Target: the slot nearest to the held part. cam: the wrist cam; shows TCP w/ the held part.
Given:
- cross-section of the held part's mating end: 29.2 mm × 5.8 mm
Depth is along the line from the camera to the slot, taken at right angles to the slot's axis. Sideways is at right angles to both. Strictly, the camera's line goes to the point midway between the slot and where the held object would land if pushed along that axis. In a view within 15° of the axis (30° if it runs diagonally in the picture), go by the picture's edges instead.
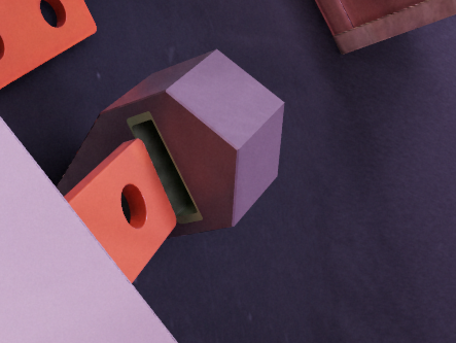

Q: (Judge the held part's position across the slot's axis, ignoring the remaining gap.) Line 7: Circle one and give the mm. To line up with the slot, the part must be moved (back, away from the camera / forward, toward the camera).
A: Forward, toward the camera, 2 mm
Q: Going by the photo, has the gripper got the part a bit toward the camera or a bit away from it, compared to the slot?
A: A bit away from the camera, 2 mm.
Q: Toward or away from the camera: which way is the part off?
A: Away from the camera
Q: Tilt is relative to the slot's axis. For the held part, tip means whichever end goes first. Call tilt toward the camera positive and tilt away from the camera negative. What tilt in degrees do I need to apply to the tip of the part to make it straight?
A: +8°
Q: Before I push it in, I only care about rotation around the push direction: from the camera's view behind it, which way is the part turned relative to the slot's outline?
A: Clockwise
